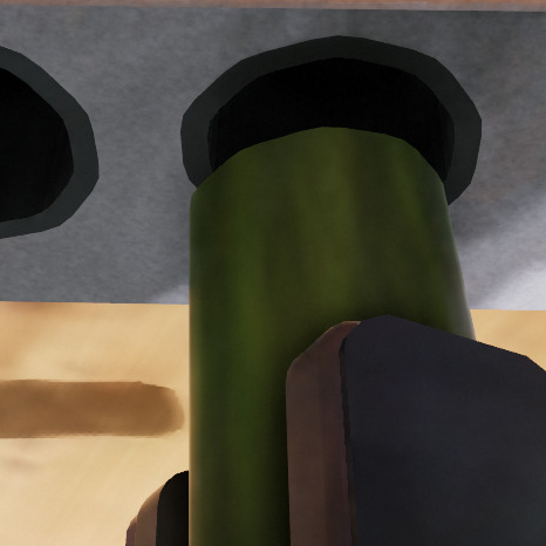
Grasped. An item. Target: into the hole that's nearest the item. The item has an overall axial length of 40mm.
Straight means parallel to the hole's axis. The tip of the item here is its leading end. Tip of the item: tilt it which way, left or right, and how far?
5° to the right

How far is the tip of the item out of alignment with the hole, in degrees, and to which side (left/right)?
5 degrees, left

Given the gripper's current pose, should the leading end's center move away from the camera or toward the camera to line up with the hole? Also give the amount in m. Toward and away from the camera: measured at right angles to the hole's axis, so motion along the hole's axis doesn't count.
Away, 0.0001 m

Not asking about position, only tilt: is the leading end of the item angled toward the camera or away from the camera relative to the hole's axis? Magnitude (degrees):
Toward, 1°

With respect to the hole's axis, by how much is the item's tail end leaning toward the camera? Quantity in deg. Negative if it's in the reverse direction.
-1

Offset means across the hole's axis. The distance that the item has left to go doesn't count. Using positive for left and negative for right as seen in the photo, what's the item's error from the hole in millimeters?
+1.6 mm

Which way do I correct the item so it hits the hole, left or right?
right
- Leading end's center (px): (319, 215)
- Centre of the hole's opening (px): (333, 150)
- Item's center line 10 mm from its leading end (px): (327, 294)
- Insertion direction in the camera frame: [0.02, -0.69, 0.72]
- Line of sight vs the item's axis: 52°
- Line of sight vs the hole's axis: 47°
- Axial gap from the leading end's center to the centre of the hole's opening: 0.0094 m
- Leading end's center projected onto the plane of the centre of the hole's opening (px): (318, 150)
